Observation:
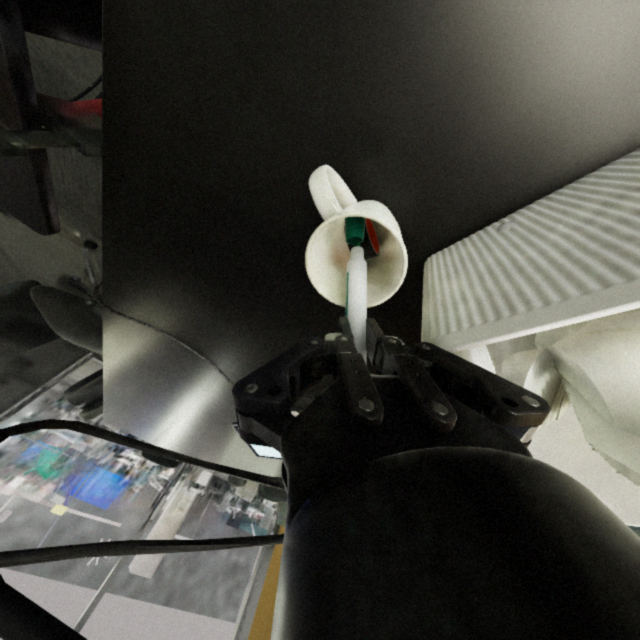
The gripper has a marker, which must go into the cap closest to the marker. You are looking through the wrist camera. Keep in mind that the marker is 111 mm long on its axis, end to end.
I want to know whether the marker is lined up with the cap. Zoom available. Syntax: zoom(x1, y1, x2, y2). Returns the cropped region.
zoom(310, 200, 410, 300)
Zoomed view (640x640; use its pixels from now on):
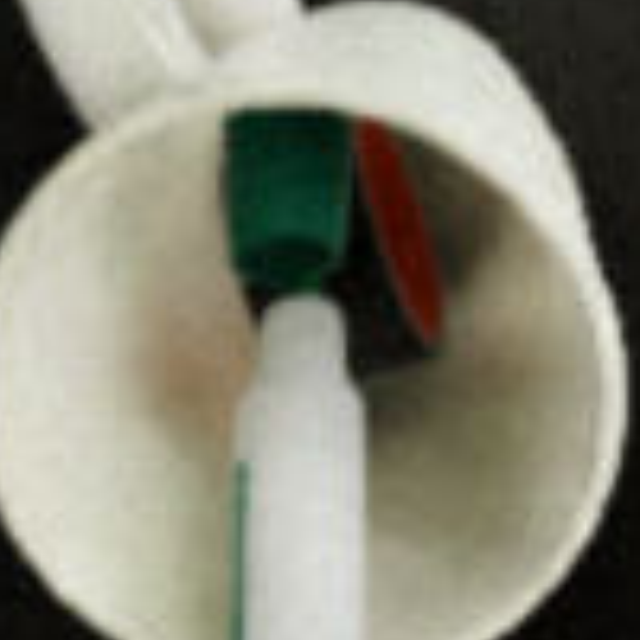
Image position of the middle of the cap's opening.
x=286, y=259
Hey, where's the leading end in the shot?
x=302, y=272
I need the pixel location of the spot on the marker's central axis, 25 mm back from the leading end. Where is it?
x=299, y=431
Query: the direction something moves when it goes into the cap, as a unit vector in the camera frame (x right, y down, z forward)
[0.05, -0.99, 0.12]
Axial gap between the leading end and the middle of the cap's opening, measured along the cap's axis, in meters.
0.0030 m
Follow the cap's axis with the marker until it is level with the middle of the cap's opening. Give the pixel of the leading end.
x=303, y=252
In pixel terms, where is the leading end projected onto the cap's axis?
x=285, y=279
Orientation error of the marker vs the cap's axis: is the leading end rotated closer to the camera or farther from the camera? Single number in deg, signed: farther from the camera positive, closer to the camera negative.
+5.9
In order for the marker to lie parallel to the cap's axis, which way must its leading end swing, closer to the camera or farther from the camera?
Closer
